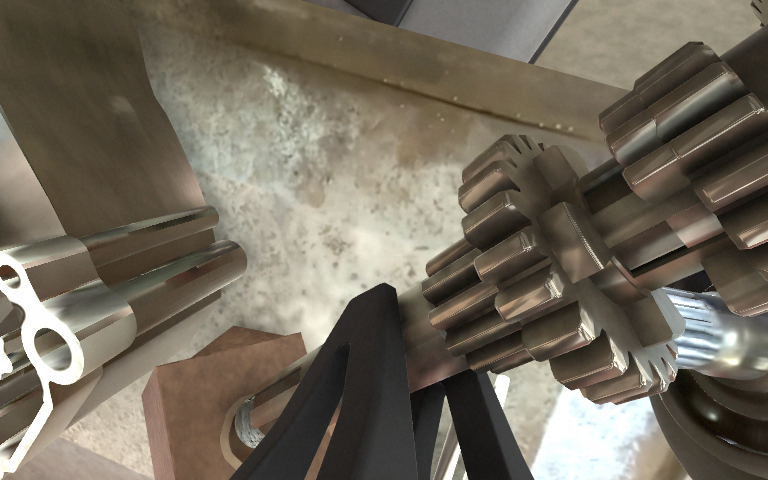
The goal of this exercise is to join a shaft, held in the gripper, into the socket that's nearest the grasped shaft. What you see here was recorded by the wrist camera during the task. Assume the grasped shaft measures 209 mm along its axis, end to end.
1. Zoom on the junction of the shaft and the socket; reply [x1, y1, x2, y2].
[190, 330, 340, 480]
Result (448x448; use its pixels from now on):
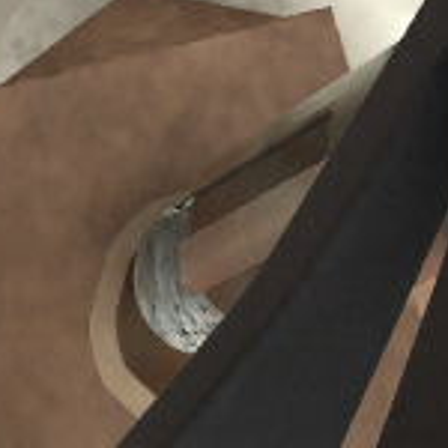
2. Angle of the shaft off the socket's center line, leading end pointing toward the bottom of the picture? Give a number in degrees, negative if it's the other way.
1
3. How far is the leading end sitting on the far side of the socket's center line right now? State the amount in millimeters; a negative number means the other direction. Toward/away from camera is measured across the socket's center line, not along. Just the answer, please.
-1.1
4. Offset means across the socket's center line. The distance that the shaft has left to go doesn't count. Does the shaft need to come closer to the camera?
No.
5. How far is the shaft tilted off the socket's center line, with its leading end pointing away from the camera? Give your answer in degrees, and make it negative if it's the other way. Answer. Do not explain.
-11
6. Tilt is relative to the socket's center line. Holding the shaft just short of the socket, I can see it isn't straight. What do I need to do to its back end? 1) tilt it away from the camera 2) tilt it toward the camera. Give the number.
2
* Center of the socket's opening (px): (214, 306)
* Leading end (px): (200, 276)
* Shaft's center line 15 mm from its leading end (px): (263, 242)
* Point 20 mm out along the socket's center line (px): (271, 282)
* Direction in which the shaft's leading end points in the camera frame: [-0.63, 0.49, 0.61]
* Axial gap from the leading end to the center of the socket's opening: 2.2 mm
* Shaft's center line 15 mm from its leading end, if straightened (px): (241, 255)
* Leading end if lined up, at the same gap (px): (220, 304)
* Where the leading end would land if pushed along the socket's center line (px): (195, 278)
